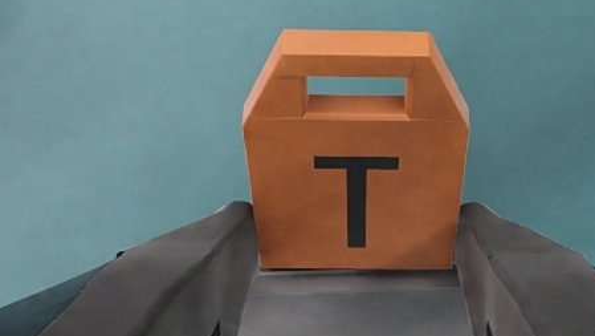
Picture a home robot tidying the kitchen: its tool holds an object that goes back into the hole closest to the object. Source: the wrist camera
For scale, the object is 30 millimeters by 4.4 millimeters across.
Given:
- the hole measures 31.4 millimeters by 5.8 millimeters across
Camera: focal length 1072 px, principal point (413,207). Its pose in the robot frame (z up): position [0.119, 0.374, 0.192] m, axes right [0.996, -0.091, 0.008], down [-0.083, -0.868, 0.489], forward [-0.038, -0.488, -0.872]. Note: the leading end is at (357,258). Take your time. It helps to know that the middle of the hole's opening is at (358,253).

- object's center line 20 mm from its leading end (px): (356,181)
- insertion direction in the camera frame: [0.03, 0.60, 0.80]
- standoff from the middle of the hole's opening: 2.3 mm
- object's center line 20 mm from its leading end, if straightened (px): (347,179)
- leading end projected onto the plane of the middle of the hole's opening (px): (358,266)
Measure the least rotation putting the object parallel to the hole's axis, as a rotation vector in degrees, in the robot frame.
[-1, -2, 4]
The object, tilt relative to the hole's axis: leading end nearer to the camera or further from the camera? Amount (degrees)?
further, 1 deg
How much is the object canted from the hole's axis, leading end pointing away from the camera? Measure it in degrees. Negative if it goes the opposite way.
1
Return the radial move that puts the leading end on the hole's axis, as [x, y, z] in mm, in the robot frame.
[0.0, 1.0, -2.2]
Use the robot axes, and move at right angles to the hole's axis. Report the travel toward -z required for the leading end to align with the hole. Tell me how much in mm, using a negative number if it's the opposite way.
2.2
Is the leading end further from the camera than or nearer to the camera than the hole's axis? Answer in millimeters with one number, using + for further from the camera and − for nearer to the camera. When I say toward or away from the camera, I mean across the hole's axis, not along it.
-2.4
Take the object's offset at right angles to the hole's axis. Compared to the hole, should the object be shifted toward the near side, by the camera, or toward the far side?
Toward the far side, 2.4 mm.
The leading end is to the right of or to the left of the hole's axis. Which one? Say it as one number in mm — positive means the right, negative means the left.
-0.2
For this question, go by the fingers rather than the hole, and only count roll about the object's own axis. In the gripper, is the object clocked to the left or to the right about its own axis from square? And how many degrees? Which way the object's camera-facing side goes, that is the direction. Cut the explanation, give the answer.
0 deg
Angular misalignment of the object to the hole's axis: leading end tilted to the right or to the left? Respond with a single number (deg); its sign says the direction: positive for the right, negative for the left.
-4
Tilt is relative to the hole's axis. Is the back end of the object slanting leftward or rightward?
It slants rightward.
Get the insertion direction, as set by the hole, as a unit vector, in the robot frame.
[-0.05, -0.91, -0.40]
